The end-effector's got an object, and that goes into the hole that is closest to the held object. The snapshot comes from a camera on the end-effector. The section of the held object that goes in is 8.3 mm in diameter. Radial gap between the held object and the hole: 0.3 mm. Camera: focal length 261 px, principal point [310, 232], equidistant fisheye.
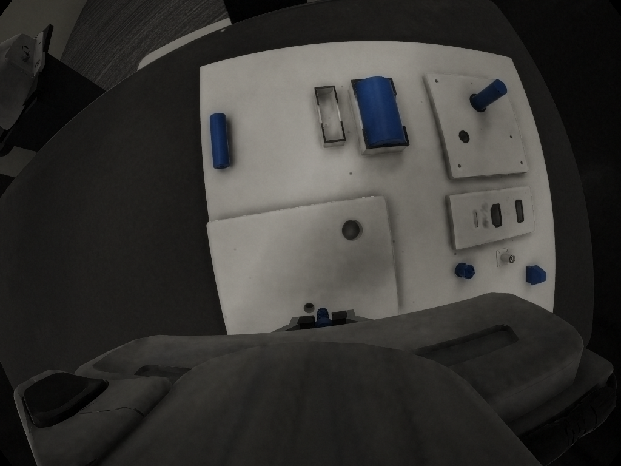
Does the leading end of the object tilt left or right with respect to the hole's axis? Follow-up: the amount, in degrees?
0°
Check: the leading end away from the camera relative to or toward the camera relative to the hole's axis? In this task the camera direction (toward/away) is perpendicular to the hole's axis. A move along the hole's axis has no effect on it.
toward
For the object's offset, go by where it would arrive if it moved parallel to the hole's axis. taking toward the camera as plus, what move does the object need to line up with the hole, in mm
-3.8 mm
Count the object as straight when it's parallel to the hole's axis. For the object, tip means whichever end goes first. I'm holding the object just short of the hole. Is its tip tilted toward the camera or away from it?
Toward the camera.
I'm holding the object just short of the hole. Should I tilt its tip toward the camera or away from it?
Away from the camera.
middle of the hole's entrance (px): [309, 308]
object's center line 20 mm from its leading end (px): [324, 325]
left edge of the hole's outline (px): [303, 308]
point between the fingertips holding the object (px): [324, 323]
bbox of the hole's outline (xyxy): [303, 303, 314, 313]
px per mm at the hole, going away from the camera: 1.1
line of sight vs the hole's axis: 18°
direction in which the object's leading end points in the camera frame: [-0.01, -0.13, 0.99]
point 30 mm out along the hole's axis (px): [309, 320]
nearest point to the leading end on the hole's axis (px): [309, 318]
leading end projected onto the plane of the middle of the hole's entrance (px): [321, 303]
